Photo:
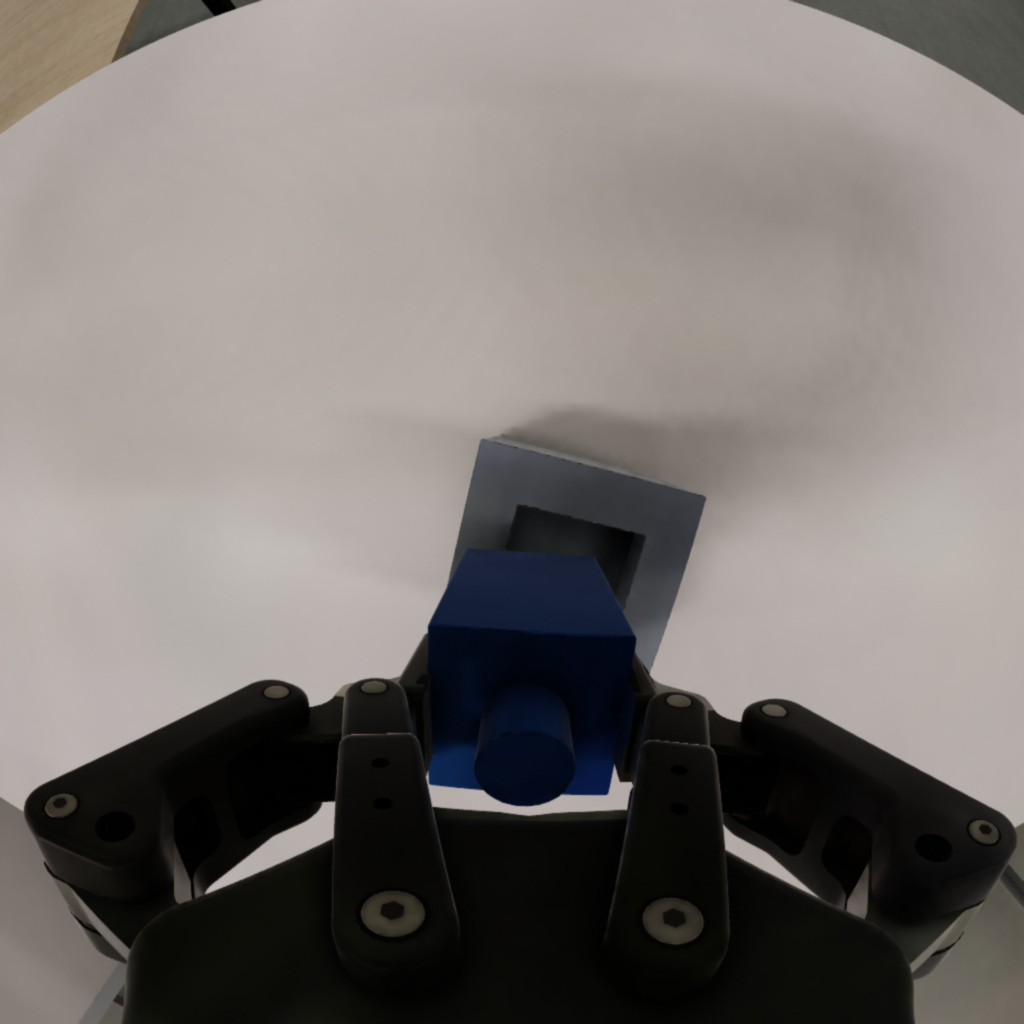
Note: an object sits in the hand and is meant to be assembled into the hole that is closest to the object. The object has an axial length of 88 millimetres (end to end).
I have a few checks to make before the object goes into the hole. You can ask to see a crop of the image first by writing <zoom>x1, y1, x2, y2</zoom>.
<zoom>250, 380, 700, 830</zoom>
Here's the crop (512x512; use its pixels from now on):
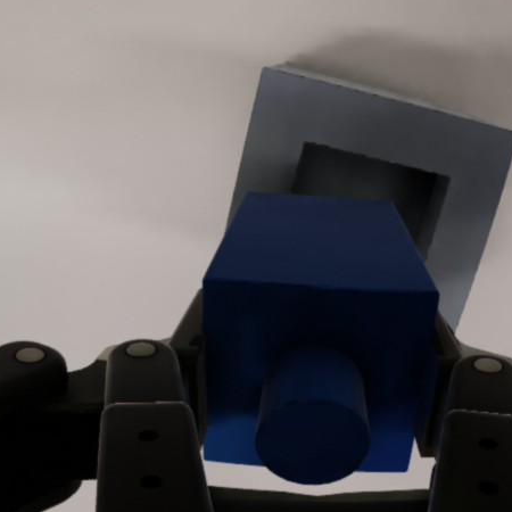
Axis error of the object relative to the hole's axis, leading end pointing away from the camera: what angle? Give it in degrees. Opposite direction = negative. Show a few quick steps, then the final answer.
Leading end at (314, 265)
50 mm back along its center line: (313, 341)
If it were straight, that would be at (314, 341)
The difference has a component of 0.3 px farther from the camera
At about 3.81 px/mm, that's 0.3 / 3.81 = 0.1 mm
Its back end leans asin(0.1 / 50) = 0° that way
Answer: 0
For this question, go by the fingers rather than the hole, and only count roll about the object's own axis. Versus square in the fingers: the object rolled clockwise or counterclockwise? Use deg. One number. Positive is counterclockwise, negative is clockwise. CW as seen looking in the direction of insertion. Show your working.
Across its leading end, its midline runs from (242, 260) to (385, 269)
Square in the fingers, that would run from (242, 261) to (385, 267)
So it's rolled about 1° clockwise
Answer: -1
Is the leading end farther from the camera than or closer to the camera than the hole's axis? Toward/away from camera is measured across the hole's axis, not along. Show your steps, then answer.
Leading end at (314, 265), hole at (359, 230)
Gap along the axis ≈ 20.0 mm
Pushed straight in, it lands at (314, 244)
Its miss has a component of 8.4 px farther from the camera
Scale that way ≈ 2.78 px/mm
Offset = 8.4 / 2.78 = 3.0 mm
Answer: farther
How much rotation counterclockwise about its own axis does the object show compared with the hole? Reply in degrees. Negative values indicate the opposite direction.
10
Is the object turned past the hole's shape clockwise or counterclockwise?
counterclockwise
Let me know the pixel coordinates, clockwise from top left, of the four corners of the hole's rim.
(303, 140), (450, 176), (408, 312), (269, 281)
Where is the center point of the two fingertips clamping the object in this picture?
(313, 327)
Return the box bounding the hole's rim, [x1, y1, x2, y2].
[269, 140, 450, 312]
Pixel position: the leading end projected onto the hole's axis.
(363, 249)
